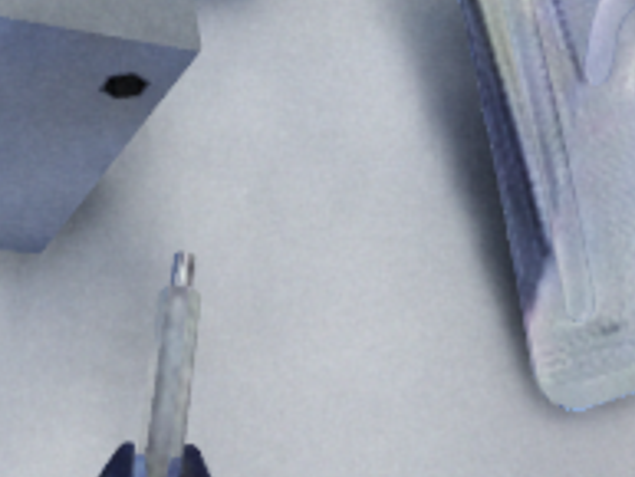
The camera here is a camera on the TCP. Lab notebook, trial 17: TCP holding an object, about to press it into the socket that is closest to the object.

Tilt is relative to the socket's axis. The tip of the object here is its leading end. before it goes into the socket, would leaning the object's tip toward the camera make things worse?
no

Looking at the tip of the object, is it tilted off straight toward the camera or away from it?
Away

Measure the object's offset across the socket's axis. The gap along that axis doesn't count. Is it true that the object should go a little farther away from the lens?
No

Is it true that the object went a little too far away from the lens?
Yes

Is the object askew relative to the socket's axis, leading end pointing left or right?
Right

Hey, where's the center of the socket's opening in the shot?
(124, 86)

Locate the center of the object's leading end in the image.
(185, 256)

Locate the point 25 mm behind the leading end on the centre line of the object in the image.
(162, 437)

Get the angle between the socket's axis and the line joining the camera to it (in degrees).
57.7°

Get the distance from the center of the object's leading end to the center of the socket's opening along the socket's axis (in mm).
24 mm

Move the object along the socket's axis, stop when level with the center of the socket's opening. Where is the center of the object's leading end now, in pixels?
(165, 100)

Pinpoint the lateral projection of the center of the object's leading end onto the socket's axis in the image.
(141, 247)

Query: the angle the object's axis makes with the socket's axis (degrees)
15.0°
